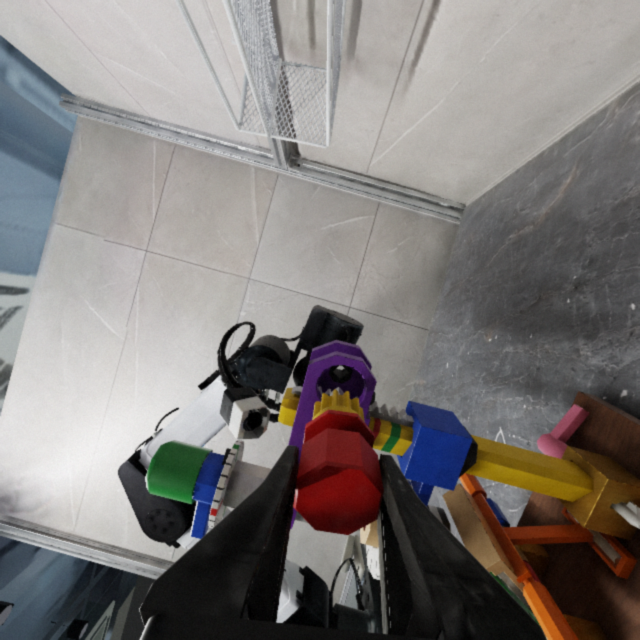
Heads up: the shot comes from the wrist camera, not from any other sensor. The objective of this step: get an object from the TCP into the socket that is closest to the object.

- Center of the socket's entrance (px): [340, 372]
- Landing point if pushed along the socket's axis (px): [338, 378]
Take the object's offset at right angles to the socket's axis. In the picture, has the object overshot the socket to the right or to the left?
It has overshot to the left.
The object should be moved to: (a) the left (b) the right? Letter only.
b
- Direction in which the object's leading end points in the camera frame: [0.05, -0.28, 0.96]
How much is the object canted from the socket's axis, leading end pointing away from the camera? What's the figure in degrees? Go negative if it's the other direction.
-6
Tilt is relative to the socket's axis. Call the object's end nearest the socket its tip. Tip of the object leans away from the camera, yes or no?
No
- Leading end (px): [338, 391]
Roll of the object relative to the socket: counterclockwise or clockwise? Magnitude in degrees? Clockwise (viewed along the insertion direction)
7° clockwise
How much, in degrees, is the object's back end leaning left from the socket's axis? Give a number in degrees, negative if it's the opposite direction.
0
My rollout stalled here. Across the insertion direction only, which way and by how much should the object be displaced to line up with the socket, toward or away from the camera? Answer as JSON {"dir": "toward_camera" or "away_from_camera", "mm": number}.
{"dir": "toward_camera", "mm": 4.3}
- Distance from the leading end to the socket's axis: 4.7 mm
